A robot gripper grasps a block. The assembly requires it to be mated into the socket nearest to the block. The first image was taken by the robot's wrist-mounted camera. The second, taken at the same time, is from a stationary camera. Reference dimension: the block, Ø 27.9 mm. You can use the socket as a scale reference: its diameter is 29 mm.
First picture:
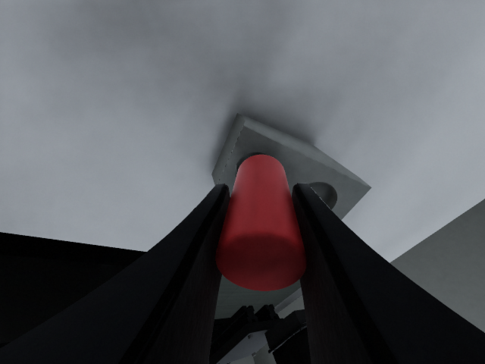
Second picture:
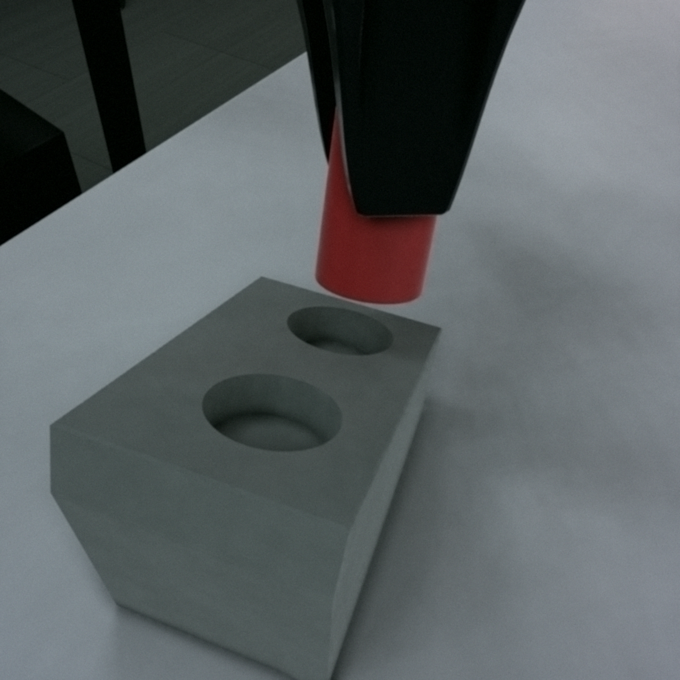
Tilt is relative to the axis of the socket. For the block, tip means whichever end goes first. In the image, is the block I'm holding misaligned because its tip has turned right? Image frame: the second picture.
Yes
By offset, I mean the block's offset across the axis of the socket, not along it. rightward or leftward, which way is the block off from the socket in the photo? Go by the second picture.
rightward
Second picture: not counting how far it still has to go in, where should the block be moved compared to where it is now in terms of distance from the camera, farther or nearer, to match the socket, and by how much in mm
farther, 2 mm
